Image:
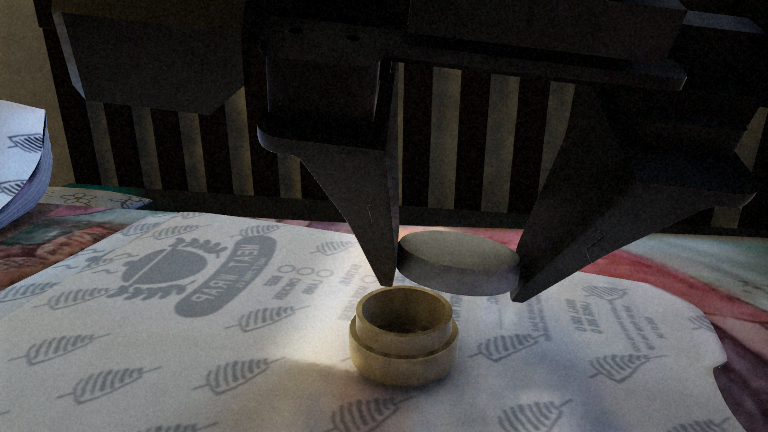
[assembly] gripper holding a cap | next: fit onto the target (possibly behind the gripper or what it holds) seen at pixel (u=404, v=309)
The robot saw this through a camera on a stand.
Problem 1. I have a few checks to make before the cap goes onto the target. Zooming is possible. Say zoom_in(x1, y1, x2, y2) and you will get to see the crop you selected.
zoom_in(280, 82, 630, 432)
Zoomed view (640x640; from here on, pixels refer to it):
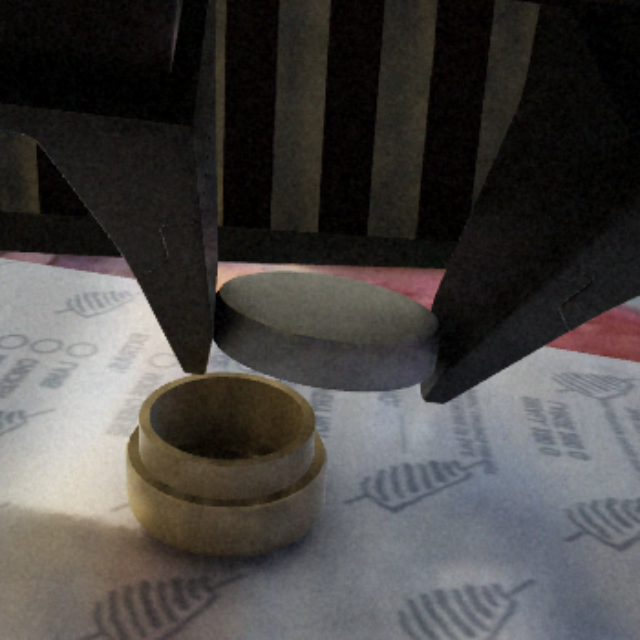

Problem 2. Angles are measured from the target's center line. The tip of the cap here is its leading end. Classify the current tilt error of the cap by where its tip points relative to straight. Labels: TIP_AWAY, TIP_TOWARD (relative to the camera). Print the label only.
TIP_TOWARD

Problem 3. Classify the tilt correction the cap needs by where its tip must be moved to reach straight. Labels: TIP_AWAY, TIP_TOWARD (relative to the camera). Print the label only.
TIP_AWAY

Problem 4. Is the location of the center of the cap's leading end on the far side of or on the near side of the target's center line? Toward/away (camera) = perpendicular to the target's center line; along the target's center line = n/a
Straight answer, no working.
near side

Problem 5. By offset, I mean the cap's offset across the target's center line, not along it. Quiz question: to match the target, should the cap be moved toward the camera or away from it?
Away from it

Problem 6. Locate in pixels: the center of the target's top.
(226,415)

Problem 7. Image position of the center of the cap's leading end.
(321,347)

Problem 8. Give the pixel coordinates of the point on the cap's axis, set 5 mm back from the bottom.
(325,321)

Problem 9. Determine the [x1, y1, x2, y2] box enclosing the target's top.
[138, 371, 315, 466]

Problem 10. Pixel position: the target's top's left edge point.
(139,410)

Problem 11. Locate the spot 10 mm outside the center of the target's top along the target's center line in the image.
(227,369)

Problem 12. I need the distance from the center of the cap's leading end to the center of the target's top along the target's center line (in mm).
18.9

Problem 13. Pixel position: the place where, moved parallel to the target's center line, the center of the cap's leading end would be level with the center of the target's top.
(315,439)

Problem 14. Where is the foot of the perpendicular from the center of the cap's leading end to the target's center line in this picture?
(228,326)

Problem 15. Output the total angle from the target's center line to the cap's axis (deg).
10
